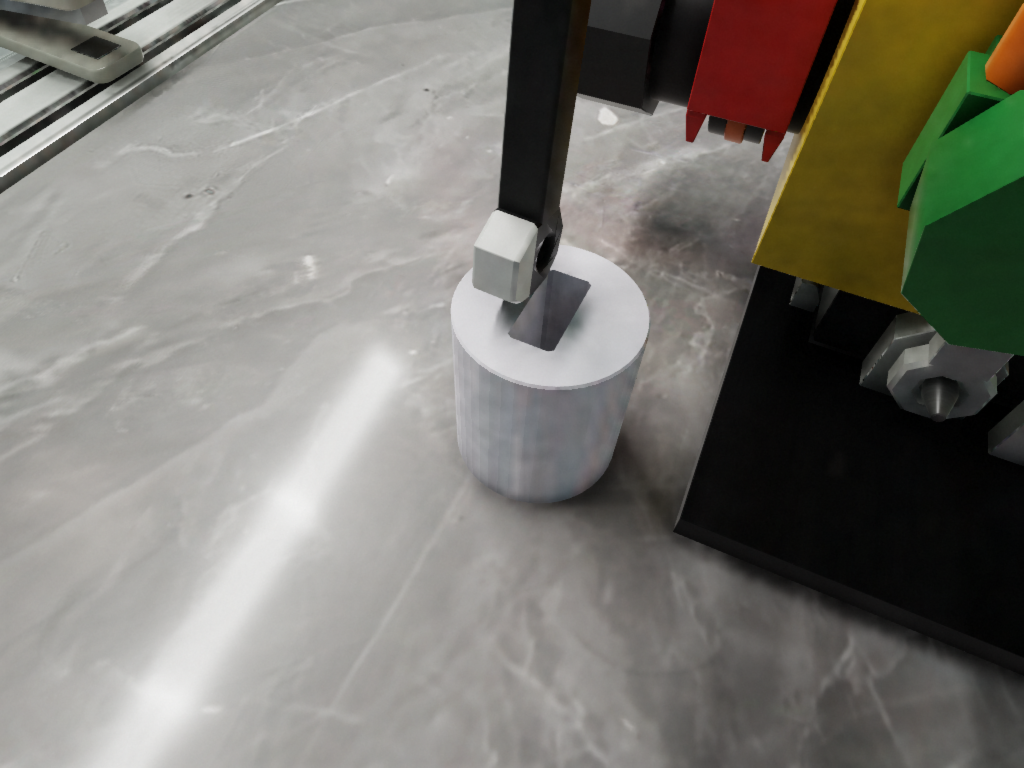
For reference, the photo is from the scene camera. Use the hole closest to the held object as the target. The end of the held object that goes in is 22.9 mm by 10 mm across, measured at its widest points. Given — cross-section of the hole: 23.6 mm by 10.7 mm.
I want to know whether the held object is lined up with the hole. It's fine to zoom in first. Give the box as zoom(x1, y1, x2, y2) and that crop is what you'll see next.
zoom(260, 0, 760, 500)
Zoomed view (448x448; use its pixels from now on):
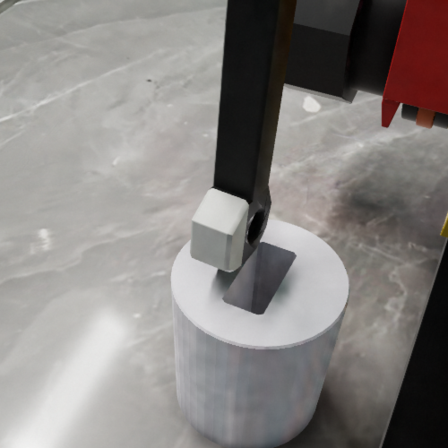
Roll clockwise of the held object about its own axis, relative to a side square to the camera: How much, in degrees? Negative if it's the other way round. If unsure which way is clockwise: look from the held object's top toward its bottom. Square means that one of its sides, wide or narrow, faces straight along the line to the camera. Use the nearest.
23.3
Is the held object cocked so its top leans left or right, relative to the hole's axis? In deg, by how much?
2.2 degrees right
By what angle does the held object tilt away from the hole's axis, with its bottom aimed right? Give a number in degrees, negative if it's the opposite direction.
-2.2
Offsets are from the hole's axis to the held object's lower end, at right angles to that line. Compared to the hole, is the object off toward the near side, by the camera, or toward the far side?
Toward the far side, 2 mm.
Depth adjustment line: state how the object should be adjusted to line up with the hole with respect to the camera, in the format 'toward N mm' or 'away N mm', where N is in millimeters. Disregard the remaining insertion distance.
toward 2 mm
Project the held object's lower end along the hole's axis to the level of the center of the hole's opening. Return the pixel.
[228, 266]
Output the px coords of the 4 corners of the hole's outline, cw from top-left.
[259, 240], [298, 253], [262, 316], [220, 300]
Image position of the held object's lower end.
[229, 254]
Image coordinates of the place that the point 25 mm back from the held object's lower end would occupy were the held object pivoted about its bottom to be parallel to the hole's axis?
[234, 167]
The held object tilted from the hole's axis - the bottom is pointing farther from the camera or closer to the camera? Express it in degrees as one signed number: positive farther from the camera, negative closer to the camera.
-5.6
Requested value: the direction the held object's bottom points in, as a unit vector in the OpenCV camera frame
[-0.08, 0.68, 0.73]
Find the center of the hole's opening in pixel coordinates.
[260, 276]
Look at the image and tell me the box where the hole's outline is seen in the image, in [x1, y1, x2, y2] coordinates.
[220, 240, 298, 316]
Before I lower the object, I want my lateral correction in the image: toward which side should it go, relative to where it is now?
The right.
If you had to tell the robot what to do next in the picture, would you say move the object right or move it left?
I'd say move it right.
